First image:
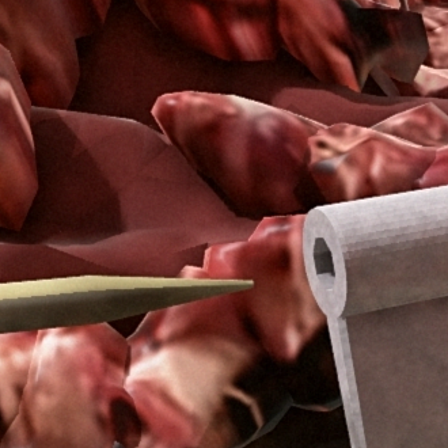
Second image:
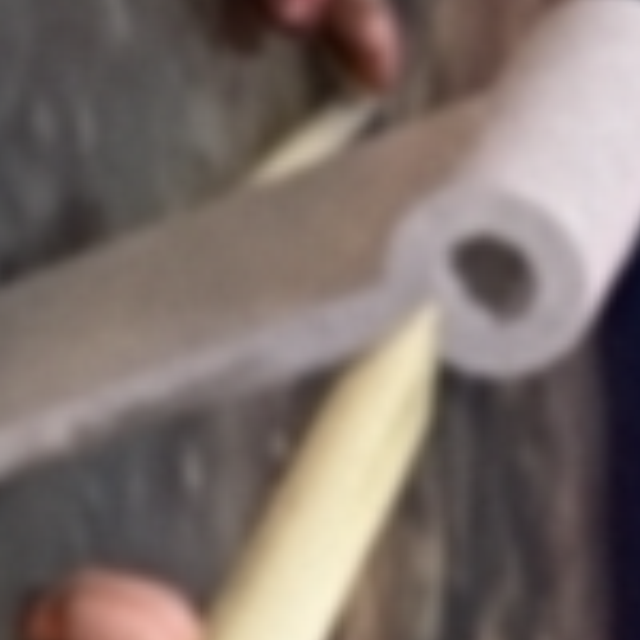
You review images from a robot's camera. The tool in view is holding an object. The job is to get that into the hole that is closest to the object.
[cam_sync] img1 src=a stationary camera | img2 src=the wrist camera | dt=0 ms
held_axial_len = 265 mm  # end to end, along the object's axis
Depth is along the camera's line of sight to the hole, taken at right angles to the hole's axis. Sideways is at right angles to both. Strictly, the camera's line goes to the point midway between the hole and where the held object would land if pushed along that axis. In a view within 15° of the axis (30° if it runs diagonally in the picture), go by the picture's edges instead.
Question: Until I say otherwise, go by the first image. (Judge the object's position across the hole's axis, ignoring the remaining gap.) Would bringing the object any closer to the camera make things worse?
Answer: No
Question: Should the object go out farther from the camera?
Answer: No
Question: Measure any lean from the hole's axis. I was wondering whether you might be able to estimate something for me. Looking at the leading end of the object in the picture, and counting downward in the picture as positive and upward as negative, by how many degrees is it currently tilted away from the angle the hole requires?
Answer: +5°
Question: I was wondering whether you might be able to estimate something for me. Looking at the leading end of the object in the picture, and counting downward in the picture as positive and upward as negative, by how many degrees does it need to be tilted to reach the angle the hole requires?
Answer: -5°
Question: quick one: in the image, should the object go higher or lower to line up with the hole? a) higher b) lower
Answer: a
